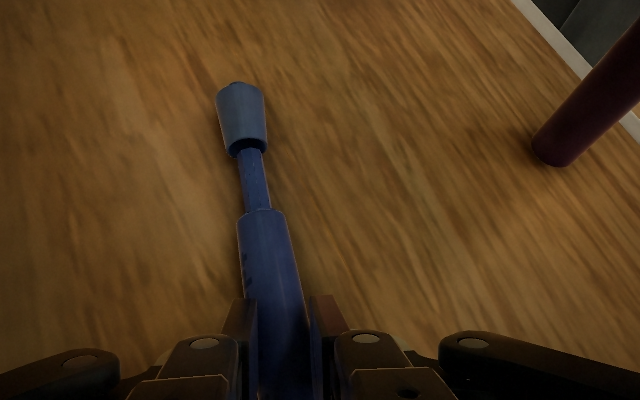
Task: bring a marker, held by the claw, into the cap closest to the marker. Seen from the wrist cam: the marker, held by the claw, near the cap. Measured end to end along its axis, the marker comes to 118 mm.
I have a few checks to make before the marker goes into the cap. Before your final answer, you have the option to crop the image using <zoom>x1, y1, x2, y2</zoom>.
<zoom>200, 100, 320, 220</zoom>
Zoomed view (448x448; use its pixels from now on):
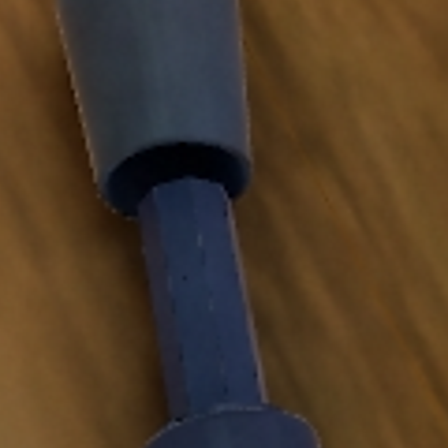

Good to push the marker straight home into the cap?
Yes. It's lined up and straight, so push it straight in.

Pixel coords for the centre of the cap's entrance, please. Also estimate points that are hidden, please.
[176, 183]

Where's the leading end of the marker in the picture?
[184, 204]

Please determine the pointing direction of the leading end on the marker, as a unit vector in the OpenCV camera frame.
[-0.21, -0.87, 0.44]

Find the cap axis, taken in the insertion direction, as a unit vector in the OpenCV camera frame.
[-0.20, -0.88, 0.43]

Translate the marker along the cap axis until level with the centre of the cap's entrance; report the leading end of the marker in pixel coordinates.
[182, 191]

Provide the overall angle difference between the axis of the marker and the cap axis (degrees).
1°
